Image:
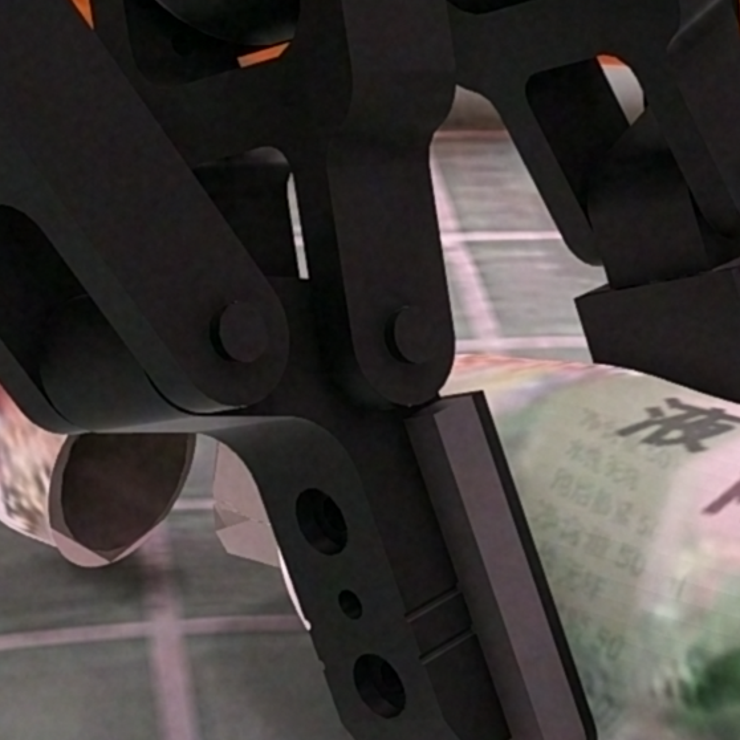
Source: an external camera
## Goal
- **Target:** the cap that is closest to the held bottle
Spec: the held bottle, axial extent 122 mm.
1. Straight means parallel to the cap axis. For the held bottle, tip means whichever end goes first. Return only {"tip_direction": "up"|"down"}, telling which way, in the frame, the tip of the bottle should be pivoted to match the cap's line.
{"tip_direction": "up"}
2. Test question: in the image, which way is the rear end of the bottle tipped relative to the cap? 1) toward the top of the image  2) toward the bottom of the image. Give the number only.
1
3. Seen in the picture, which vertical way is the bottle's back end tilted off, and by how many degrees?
Up, 7°
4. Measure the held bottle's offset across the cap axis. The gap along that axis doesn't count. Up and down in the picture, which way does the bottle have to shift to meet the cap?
Down
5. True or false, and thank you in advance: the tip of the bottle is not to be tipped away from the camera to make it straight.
True
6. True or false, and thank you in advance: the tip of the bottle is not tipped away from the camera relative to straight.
False
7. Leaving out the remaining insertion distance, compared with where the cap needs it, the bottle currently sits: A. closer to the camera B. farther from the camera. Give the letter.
B
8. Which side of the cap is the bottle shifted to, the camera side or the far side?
The far side, 5 mm.
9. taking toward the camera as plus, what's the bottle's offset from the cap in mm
-5 mm
